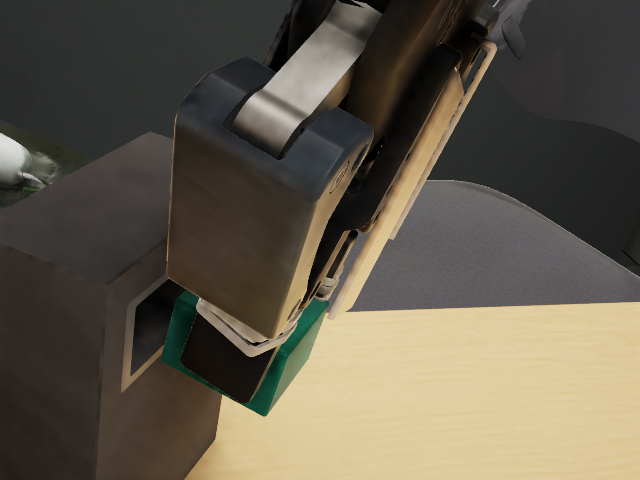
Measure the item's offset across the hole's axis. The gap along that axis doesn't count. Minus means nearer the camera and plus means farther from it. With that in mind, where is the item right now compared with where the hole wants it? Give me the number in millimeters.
+8.8 mm
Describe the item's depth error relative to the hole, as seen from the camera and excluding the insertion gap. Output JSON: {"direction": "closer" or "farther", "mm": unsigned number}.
{"direction": "farther", "mm": 8.8}
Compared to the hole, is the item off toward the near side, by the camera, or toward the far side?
Toward the far side, 8.8 mm.
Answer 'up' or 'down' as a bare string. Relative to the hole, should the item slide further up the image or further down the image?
down
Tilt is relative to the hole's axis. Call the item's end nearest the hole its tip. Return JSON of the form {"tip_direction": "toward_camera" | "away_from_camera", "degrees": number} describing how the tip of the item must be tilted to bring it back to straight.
{"tip_direction": "away_from_camera", "degrees": 4}
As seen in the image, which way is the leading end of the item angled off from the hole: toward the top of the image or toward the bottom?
top
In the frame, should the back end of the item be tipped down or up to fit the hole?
up
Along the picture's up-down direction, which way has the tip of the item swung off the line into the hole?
Upward
